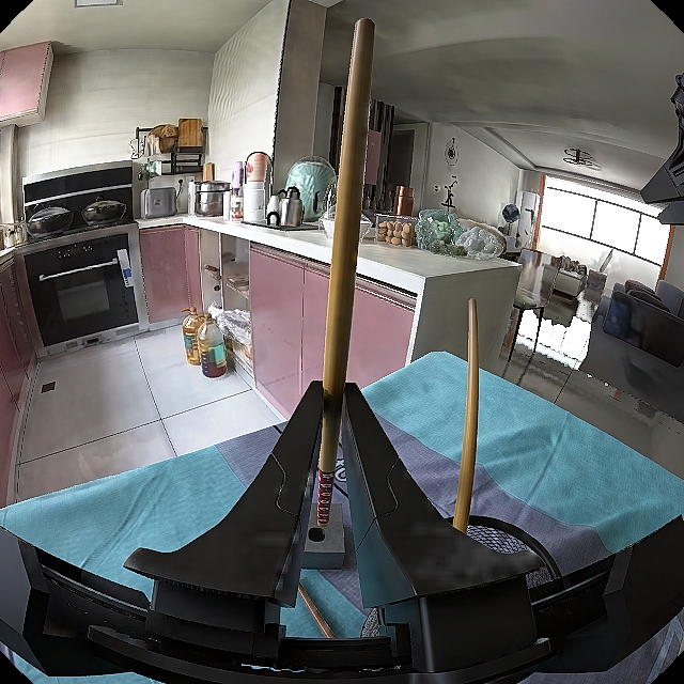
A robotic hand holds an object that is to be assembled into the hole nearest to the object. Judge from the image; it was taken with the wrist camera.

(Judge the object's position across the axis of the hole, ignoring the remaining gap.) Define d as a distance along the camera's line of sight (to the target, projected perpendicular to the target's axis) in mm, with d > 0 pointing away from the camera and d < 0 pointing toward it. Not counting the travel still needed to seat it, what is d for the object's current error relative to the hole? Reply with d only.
5.2
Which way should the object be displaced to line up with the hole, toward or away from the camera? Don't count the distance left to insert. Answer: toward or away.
toward
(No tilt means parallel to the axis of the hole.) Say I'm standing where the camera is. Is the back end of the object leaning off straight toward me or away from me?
Toward
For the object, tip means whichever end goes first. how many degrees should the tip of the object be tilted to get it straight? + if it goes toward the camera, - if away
+12°
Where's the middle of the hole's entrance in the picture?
(316, 534)
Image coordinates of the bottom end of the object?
(323, 522)
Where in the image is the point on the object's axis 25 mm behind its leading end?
(324, 510)
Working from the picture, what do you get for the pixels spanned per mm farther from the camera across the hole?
1.2
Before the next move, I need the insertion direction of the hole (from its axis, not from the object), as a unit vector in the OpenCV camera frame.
[-0.08, 0.89, 0.45]
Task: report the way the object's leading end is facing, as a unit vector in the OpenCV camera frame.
[-0.07, 0.78, 0.63]
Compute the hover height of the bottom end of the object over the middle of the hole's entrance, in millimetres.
8.9
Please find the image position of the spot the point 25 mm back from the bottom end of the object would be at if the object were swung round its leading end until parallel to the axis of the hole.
(324, 502)
